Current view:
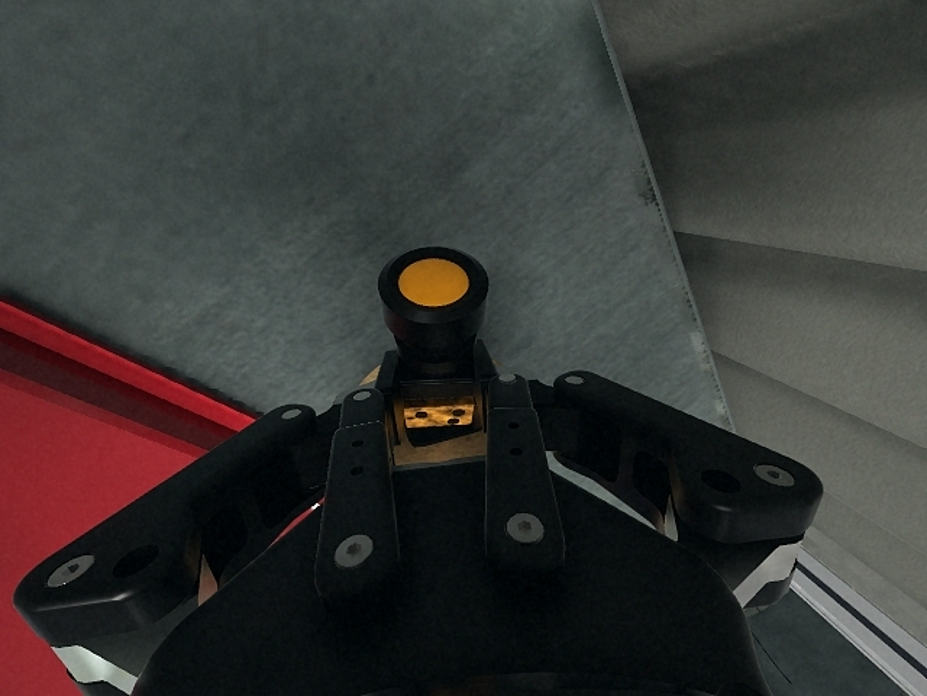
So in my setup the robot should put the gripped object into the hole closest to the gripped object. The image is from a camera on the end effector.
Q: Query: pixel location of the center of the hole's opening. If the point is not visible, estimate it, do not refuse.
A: (439, 405)
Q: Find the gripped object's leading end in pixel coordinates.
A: (437, 392)
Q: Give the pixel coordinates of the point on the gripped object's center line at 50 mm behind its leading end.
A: (435, 322)
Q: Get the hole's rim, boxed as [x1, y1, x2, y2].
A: [397, 371, 485, 446]
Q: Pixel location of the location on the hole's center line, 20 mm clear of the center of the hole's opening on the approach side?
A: (437, 376)
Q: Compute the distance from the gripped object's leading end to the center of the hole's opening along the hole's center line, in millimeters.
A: 14.9 mm
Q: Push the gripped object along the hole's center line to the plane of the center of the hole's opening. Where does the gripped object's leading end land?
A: (439, 413)
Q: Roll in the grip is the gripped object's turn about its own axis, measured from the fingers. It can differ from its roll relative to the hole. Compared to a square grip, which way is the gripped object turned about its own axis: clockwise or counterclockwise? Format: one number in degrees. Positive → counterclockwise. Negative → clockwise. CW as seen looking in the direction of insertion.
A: -2
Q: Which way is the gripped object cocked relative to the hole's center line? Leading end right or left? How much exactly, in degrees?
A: left, 1°
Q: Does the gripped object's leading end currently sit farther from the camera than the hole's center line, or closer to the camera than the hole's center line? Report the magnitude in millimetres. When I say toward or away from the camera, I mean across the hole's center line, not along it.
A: closer, 5.2 mm
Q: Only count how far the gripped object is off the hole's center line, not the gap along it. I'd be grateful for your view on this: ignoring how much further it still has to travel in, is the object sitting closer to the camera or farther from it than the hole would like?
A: closer
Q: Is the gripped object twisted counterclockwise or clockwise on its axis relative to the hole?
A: clockwise
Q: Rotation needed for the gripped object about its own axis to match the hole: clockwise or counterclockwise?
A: counterclockwise
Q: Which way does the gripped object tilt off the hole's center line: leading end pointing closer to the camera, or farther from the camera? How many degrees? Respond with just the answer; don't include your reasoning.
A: farther, 13°
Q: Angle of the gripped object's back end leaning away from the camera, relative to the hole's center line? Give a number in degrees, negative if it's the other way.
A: -13
